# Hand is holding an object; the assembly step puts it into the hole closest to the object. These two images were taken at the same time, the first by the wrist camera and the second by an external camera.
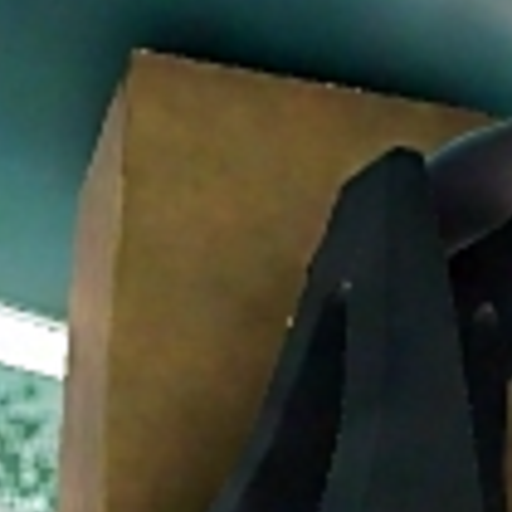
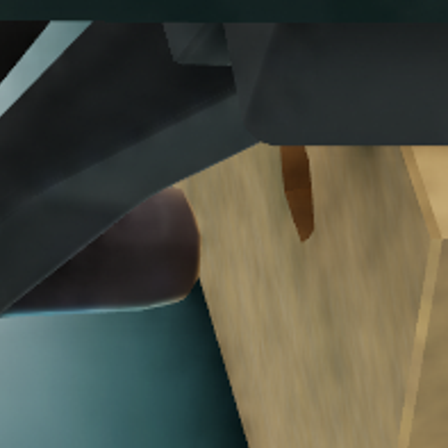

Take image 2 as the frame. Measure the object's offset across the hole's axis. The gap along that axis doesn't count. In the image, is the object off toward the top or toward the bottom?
Bottom
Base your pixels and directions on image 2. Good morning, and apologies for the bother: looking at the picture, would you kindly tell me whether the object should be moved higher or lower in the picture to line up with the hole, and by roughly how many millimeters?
Higher, by 4.1 mm
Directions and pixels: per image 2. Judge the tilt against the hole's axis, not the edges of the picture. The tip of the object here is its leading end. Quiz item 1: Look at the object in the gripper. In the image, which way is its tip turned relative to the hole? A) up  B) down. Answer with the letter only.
B
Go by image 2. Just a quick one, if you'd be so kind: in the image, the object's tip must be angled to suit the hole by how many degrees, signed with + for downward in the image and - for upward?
-6°
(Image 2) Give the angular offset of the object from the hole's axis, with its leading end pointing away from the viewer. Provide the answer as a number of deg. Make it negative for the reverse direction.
+5
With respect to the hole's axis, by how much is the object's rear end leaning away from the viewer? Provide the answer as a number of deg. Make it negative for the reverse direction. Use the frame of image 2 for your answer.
-5
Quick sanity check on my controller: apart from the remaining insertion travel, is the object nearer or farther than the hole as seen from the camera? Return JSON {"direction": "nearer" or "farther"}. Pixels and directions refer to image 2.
{"direction": "farther"}
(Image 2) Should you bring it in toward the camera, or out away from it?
In toward the camera
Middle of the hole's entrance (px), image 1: (320, 337)
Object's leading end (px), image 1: (335, 275)
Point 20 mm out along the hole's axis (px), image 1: (374, 285)
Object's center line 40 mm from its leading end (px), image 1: (480, 181)
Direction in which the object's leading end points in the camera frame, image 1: [-0.41, 0.38, 0.83]
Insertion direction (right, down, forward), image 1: [-0.38, 0.50, 0.78]
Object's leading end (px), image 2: (191, 245)
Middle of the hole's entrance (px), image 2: (296, 175)
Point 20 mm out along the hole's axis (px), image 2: (43, 214)
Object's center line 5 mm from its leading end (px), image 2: (129, 247)
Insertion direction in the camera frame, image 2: [0.96, -0.14, 0.25]
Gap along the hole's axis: 8.1 mm
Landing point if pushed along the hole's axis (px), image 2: (292, 229)
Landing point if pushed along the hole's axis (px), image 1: (315, 297)
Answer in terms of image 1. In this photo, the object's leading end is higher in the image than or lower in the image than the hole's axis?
Higher
